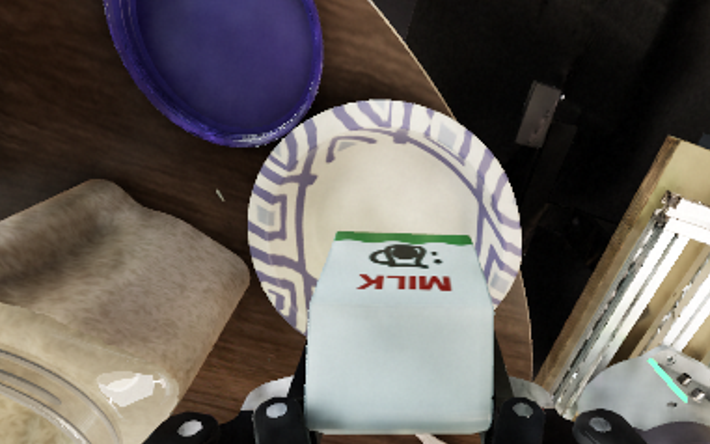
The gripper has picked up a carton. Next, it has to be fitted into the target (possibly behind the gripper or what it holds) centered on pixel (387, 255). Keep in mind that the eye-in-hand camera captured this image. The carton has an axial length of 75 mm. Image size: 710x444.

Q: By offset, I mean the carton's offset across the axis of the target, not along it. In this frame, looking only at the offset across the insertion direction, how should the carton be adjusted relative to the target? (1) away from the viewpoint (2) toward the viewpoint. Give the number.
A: 1
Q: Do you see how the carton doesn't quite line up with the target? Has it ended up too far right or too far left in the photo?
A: It's ended up too far right.
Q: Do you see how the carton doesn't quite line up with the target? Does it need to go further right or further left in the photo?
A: It needs to go further left.
